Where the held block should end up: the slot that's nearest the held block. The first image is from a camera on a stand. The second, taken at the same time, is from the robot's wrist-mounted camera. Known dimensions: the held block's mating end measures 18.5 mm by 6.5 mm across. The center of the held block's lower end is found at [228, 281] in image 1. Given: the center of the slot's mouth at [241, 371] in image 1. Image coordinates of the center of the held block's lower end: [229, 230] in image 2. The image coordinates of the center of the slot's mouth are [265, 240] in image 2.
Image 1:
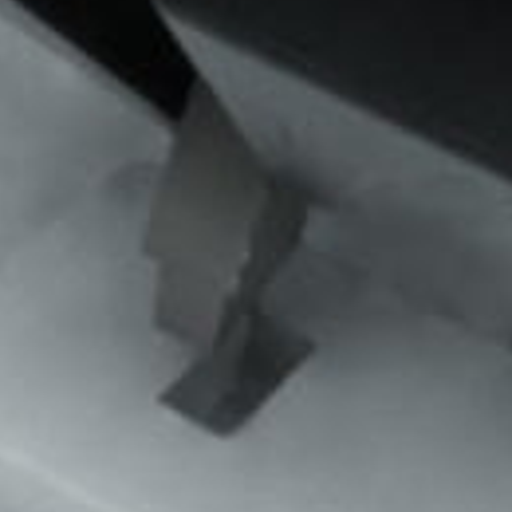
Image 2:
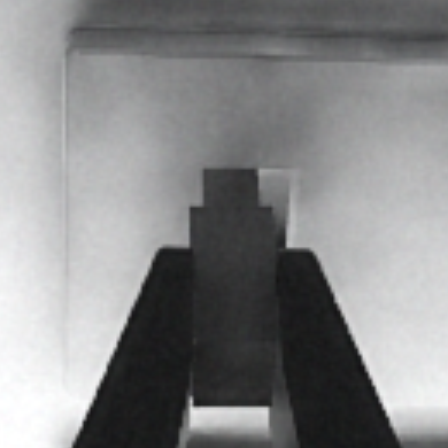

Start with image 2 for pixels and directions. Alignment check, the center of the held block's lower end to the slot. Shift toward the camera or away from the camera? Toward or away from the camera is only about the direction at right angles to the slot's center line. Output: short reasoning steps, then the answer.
Image 2: leading end at [229, 230], slot at [265, 240]
Image 1: leading end at [228, 281], slot at [241, 371]
Let g be the gap along the axis, d the offset away from image 2's camera, and s the offset to the right in image 2
s ≈ -4.4 mm
In image 2 it looks -1.8 mm out along the axis: 0.44 g + 0.9 d + 0.03 s = -1.8
In image 1 it looks 7.6 mm out along the axis: 0.81 g - 0.58 d - 0.09 s = 7.6
Solving: g = 5.6 mm, d = -4.6 mm
Answer: Away
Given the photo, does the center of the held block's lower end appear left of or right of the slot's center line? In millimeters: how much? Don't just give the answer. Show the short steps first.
Leading end at [229, 230], slot at [265, 240]
Gap along the axis ≈ 5.6 mm
Pushed straight in, it lands at [228, 211]
Its miss has a component of 34.6 px left
Scale that way ≈ 7.9 px/mm
Offset = 34.6 / 7.9 = 4.4 mm
Answer: Left, 4.4 mm
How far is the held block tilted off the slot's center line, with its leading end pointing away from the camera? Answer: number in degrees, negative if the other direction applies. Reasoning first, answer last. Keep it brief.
Leading end at [229, 230]
20 mm back along its center line: [232, 339]
If it were straight, that would be at [235, 309]
The difference has a component of 31.8 px away from the camera
At about 7.93 px/mm, that's 31.8 / 7.93 = 4.0 mm
Its back end leans asin(4.0 / 20) = 12° that way, so its leading end points toward the camera
Answer: -12
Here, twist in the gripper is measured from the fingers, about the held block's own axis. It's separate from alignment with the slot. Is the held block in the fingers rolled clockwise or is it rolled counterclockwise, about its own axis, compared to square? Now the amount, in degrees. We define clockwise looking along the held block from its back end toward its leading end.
Counterclockwise, 2 deg
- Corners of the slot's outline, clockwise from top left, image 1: [156, 399], [254, 308], [321, 344], [227, 438]
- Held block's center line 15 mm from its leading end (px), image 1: [251, 159]
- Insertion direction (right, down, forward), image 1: [-0.25, 0.69, 0.67]
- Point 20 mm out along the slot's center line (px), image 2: [276, 316]
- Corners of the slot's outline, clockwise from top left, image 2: [240, 168], [300, 170], [290, 307], [232, 306]
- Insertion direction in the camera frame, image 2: [0.03, -0.29, 0.96]
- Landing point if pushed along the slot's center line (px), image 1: [214, 328]
